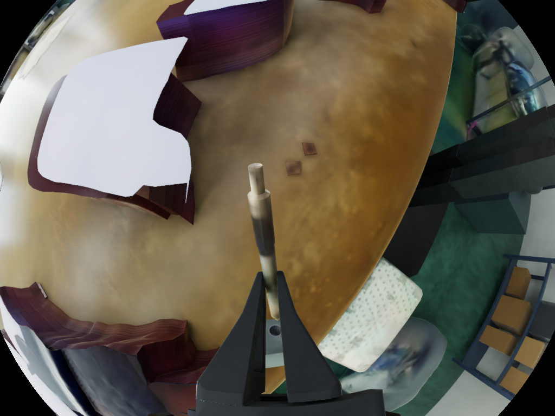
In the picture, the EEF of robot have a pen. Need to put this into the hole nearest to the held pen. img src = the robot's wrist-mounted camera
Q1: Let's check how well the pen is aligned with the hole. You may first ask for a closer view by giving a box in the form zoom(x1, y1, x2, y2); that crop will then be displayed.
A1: zoom(220, 270, 320, 370)
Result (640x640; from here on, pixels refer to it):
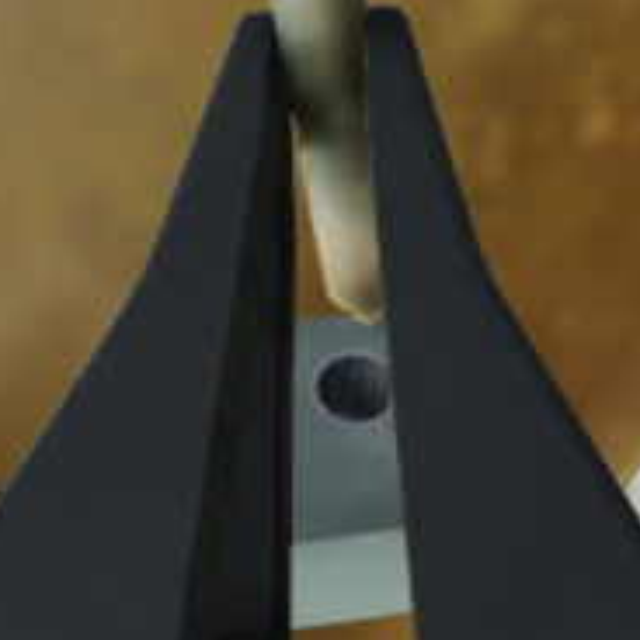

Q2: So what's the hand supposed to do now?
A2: Tilt the pen's rear end 6 degrees right and 6 degrees away from the camera, pivoting on its leading end. Shift the pen 1.0 mm left and 10.0 mm toward the camera. Then slide it straight in.

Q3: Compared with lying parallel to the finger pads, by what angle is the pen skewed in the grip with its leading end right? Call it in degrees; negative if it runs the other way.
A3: 0

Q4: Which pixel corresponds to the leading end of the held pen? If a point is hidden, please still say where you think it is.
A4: [370, 323]

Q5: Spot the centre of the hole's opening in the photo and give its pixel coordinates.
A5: [356, 388]

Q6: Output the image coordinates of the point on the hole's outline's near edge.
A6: [353, 421]

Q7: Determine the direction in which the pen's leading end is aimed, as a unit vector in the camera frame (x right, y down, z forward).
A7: [0.07, 0.82, 0.57]

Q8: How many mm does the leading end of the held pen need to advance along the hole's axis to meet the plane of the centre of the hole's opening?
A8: 0.8 mm

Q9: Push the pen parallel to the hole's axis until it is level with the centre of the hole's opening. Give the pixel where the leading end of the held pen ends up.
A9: [370, 325]

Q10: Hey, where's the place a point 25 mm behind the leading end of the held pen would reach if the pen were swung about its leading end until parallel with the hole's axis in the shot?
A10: [380, 224]

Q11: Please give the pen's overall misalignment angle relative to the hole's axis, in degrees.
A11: 9 degrees
